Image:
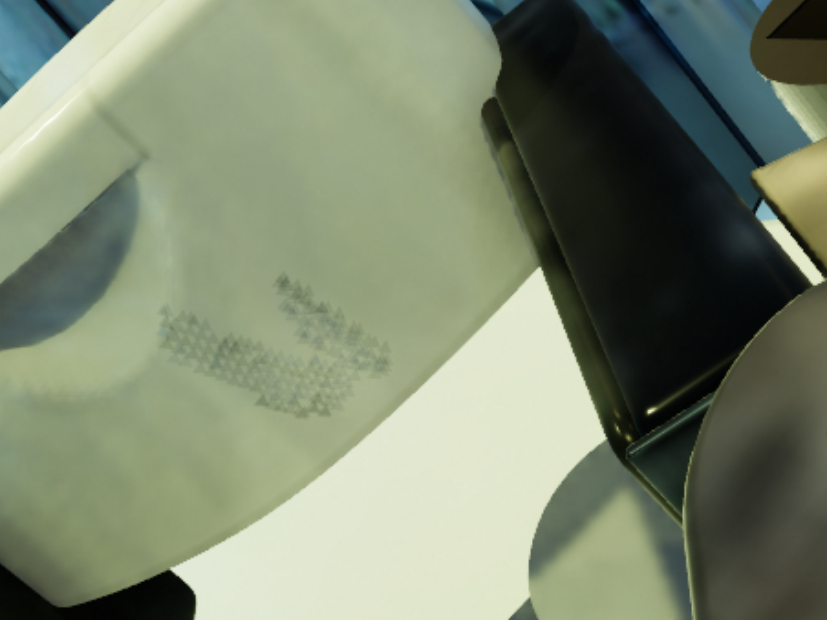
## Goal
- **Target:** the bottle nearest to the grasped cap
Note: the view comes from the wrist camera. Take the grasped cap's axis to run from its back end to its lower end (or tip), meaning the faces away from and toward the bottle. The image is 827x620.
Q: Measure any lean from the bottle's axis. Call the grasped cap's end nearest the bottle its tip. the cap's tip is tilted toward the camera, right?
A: no
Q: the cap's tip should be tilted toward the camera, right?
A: yes
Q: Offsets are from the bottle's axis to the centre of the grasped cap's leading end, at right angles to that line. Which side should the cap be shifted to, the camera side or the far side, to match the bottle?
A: The camera side, 8 mm.
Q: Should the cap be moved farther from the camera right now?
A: No
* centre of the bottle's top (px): (642, 521)
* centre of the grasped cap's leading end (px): (295, 341)
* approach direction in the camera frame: [0.65, 0.74, 0.17]
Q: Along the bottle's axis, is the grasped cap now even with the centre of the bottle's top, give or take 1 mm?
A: no
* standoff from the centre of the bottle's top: 22 mm
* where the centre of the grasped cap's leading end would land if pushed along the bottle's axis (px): (498, 556)
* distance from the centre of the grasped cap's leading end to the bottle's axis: 12 mm
